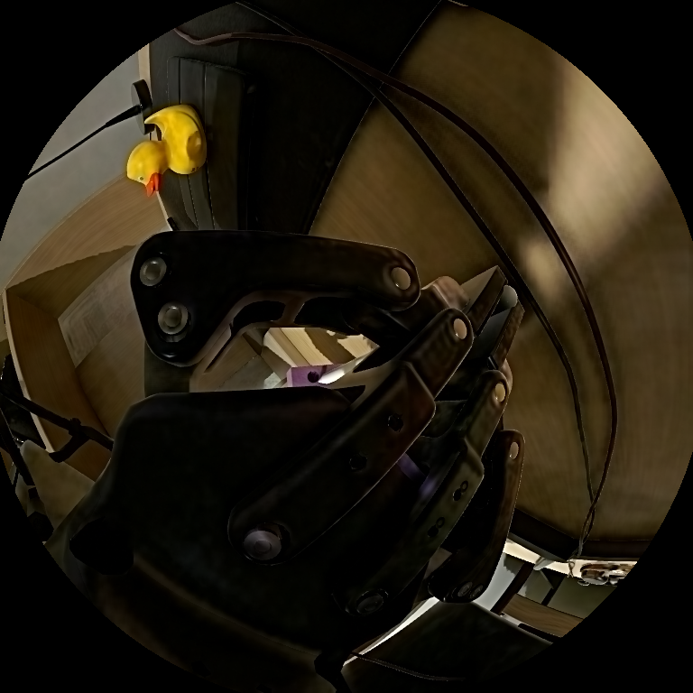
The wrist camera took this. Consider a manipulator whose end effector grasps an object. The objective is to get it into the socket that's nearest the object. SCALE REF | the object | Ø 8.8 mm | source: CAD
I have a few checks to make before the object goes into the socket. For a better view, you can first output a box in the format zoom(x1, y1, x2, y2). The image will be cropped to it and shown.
zoom(270, 330, 370, 430)
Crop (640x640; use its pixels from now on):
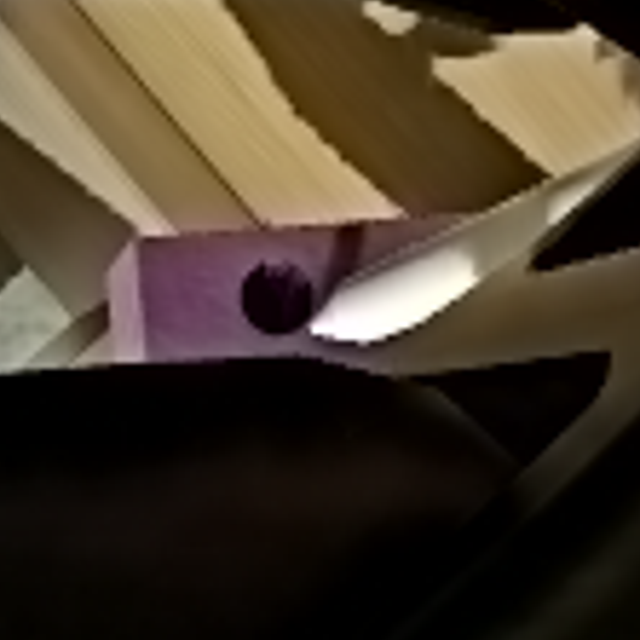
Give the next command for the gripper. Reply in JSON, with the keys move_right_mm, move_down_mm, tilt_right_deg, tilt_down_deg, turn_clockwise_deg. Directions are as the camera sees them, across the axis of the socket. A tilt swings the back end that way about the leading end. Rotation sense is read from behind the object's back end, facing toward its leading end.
{"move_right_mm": -4.8, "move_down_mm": -4.3, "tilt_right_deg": -9, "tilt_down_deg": 4, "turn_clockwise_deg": 0}
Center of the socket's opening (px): (277, 298)
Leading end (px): (313, 328)
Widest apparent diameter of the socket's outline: 76 px
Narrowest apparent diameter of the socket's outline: 73 px
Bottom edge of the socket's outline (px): (276, 335)
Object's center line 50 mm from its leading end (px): (480, 257)
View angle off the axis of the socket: 13 deg
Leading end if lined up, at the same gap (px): (280, 296)
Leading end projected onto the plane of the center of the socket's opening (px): (310, 329)
